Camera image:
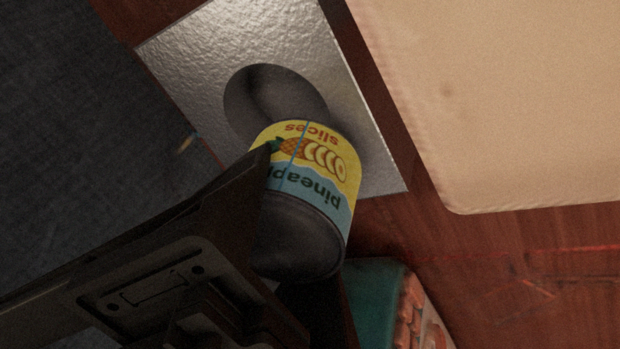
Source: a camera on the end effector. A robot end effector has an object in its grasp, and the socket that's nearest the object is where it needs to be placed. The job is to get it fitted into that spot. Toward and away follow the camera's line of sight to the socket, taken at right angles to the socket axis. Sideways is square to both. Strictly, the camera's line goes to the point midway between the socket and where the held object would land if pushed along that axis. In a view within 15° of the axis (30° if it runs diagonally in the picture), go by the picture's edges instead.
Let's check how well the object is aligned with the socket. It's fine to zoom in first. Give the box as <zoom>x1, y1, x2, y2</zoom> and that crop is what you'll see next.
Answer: <zoom>150, 0, 450, 300</zoom>
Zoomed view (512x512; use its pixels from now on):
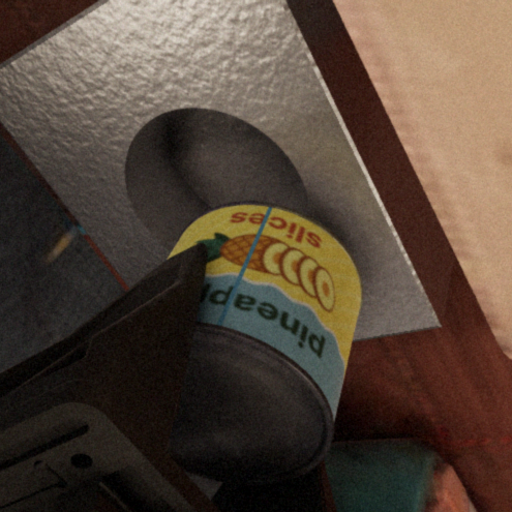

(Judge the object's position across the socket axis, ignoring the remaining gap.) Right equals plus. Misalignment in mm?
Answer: 28 mm

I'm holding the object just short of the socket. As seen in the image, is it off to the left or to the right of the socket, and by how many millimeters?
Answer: To the right, 28 mm

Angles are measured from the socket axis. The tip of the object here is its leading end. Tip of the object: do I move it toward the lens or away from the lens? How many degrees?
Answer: Toward the lens, 2.8°

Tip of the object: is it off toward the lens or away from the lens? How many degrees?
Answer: Away from the lens, 2.8°

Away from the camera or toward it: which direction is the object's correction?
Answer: Toward the camera.

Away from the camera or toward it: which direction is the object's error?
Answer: Away from the camera.

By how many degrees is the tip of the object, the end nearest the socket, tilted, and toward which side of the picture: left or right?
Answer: 3.4° to the left

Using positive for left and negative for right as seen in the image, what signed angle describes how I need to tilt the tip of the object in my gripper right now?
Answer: -3.4°

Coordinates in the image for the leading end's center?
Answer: (265, 283)

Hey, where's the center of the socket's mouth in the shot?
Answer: (214, 201)

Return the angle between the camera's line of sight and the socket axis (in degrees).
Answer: 40.6

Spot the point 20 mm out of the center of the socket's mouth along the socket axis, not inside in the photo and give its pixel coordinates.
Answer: (190, 235)

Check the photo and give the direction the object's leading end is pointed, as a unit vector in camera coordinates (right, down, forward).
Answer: [0.23, -0.65, 0.73]

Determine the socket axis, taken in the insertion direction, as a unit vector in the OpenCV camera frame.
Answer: [0.30, -0.65, 0.70]

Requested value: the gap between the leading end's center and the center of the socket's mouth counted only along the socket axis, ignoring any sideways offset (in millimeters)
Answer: 14

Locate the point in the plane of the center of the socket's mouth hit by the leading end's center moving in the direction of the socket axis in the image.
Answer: (278, 258)

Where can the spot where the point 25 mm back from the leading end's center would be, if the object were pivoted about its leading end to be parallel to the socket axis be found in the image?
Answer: (240, 335)
